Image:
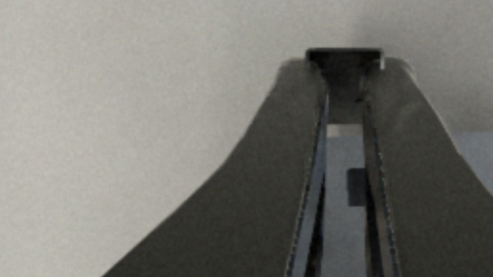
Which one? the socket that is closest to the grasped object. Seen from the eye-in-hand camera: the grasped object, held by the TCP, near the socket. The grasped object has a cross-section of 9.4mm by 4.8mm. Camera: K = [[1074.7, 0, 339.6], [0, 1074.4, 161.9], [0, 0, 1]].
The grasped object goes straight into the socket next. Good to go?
Not yet. Swing the grasped object's rear end 8° away from the viewer, pivoting on its leading end. Shift the grasped object 4.9 mm to the right and 3.5 mm away from the viewer. Then slide it straight in.
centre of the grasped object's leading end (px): [347, 137]
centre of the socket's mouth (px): [383, 186]
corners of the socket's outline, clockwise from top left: [345, 168], [419, 166], [421, 204], [346, 206]
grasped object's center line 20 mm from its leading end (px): [344, 69]
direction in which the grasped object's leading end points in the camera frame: [0.02, 0.38, 0.92]
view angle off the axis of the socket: 30°
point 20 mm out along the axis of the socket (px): [382, 113]
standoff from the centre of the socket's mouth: 19.6 mm
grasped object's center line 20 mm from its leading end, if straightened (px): [342, 48]
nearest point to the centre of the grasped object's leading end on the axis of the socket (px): [382, 115]
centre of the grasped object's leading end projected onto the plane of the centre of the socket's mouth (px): [351, 206]
